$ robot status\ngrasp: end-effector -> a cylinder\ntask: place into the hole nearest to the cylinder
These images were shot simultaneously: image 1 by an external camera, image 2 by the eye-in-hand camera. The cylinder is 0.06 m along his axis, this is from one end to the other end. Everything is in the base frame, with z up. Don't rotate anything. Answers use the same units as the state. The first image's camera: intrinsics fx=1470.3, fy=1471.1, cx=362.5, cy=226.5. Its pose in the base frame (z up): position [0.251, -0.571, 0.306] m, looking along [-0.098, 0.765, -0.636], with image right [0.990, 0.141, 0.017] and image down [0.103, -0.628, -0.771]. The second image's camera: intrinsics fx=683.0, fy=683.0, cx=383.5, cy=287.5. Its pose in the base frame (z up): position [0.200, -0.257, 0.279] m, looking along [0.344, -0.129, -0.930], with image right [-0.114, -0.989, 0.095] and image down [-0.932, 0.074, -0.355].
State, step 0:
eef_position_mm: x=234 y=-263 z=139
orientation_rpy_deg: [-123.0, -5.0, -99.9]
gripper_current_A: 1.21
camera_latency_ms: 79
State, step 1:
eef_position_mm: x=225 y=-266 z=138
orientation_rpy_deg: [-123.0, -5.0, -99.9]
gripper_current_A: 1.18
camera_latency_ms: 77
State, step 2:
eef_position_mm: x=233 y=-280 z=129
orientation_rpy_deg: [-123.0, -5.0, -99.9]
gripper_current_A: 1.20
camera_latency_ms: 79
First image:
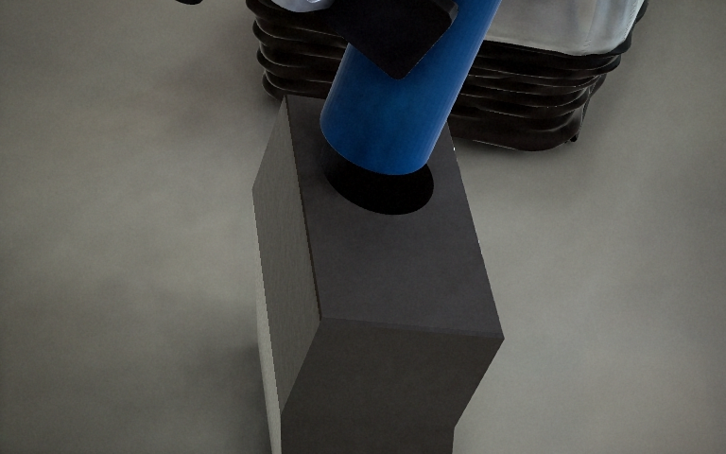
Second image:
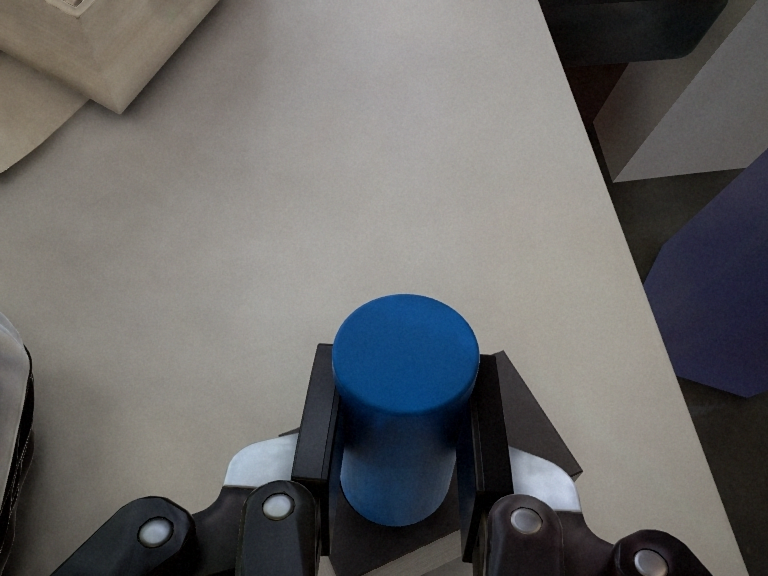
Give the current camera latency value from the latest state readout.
79 ms
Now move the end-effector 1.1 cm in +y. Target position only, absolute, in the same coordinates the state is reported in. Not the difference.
x=233 y=-269 z=129
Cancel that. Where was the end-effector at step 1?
x=225 y=-266 z=138
